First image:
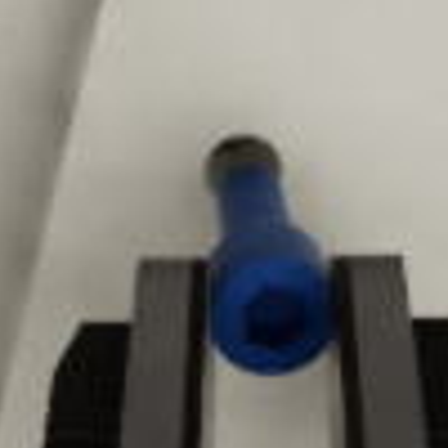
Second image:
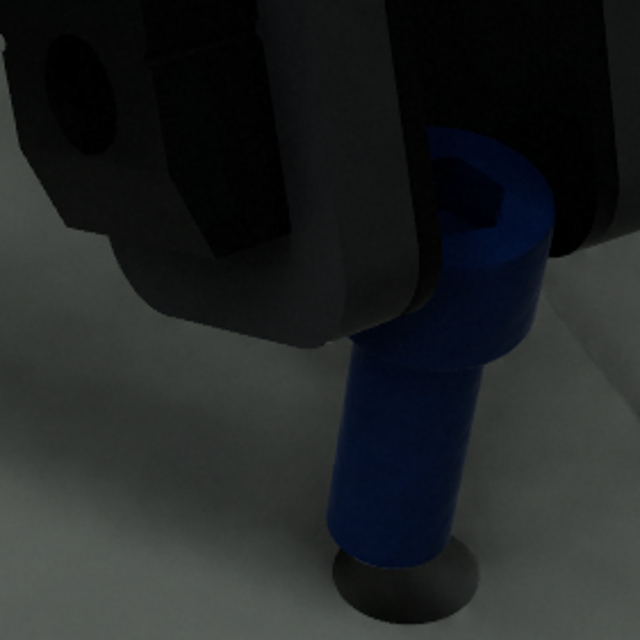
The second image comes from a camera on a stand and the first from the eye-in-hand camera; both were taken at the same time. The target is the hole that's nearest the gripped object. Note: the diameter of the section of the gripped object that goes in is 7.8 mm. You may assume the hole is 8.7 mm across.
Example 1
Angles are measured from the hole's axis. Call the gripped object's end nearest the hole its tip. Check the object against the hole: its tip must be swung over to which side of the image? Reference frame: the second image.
Right

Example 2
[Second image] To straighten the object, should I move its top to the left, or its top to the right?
Top to the left

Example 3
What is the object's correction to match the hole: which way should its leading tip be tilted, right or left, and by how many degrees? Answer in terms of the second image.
Right, 5 degrees

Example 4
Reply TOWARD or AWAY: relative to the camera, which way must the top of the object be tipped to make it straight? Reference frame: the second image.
AWAY

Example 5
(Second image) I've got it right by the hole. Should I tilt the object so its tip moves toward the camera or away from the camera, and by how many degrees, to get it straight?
Tip toward the camera, 4°

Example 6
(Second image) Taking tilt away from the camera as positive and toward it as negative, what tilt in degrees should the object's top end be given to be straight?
+4°

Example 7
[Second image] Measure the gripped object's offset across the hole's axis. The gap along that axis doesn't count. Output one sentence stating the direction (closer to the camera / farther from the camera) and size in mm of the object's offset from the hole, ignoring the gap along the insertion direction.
The object is 1 mm farther from the camera.

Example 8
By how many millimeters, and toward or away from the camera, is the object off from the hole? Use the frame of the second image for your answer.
1 mm away from the camera.

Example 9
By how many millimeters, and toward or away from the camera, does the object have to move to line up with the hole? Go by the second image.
1 mm toward the camera.

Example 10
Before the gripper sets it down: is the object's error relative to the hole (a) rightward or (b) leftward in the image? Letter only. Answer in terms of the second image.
b

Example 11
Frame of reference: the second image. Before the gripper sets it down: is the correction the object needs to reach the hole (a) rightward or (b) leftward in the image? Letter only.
a
